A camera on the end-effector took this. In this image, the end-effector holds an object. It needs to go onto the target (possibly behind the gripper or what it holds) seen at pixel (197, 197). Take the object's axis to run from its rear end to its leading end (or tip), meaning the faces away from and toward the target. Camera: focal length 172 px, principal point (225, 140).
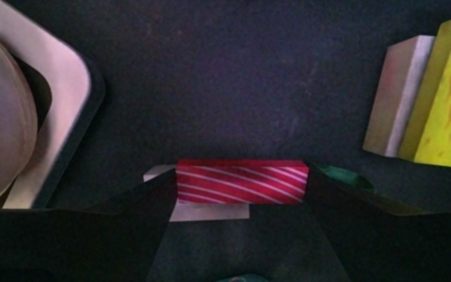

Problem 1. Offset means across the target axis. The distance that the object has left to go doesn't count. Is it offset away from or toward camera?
Toward
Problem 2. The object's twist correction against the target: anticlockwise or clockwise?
The twist correction is anticlockwise.
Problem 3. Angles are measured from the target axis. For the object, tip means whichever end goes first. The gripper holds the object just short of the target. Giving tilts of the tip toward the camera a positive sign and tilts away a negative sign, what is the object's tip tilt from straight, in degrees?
+6.2°
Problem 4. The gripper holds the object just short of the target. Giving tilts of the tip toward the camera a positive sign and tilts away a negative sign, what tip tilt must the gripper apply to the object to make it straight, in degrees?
-6.2°
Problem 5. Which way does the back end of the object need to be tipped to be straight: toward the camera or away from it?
The back end needs to be tipped toward the camera.
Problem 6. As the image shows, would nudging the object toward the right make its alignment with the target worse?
Yes
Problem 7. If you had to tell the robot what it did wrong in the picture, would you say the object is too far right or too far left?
I'd say it's too far right.
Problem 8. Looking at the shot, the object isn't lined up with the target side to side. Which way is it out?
Right
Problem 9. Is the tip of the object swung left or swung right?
It's swung left.
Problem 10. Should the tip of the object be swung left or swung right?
It should be swung right.
